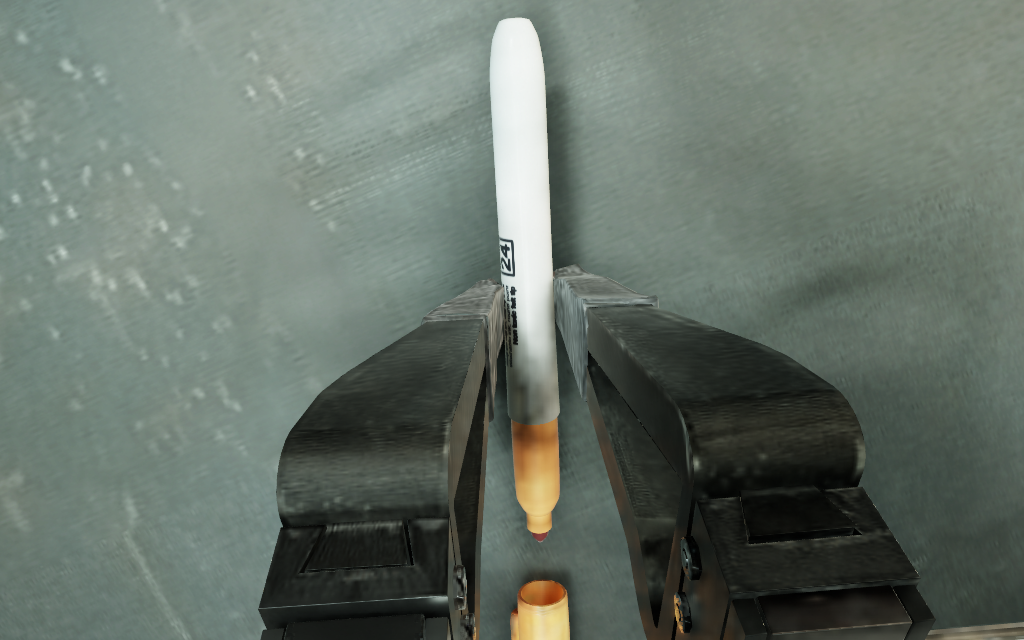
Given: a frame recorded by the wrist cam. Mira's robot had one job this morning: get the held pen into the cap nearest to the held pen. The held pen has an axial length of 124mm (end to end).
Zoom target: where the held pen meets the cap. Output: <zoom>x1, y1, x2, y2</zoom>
<zoom>440, 380, 690, 630</zoom>
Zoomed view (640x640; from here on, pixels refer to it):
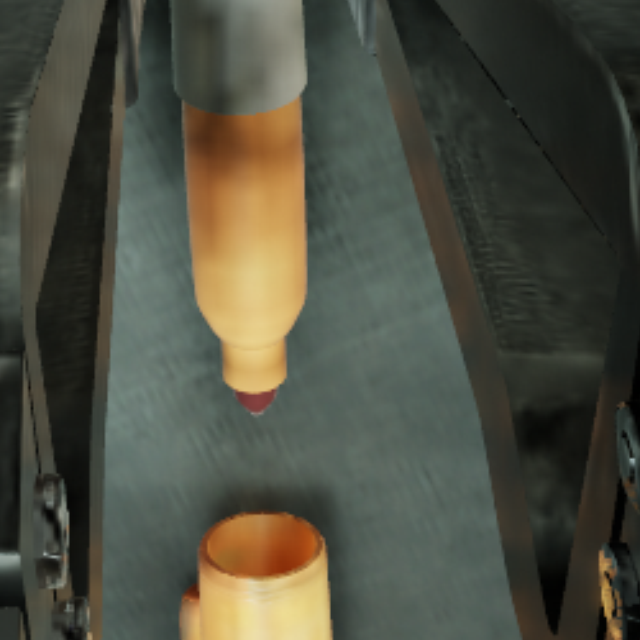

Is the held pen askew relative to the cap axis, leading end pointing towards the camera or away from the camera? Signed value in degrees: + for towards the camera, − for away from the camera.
-10

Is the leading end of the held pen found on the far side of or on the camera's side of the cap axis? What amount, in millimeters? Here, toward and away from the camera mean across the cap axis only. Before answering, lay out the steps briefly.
Leading end at (256, 413), cap at (261, 544)
Gap along the axis ≈ 14.5 mm
Pushed straight in, it lands at (263, 545)
Its miss has a component of 1.4 px towards the camera
Scale that way ≈ 5.56 px/mm
Offset = 1.4 / 5.56 = 0.3 mm
Final answer: Camera's side, 0.3 mm

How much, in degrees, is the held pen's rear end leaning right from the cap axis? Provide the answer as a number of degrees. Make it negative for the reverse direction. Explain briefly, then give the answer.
Leading end at (256, 413)
30 mm back along its center line: (243, 149)
If it were straight, that would be at (242, 128)
The difference has a component of 0.2 px left
At about 10.33 px/mm, that's 0.2 / 10.33 = 0.0 mm
Its rear end leans asin(0.0 / 30) = 0° that way
Final answer: 0
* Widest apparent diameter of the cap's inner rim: 109 px
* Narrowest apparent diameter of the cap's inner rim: 62 px
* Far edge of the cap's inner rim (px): (260, 514)
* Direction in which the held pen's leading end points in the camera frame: [0.06, 0.95, 0.32]
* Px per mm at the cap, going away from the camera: 5.5
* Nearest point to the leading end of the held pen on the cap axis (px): (255, 412)
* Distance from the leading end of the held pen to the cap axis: 0.3 mm
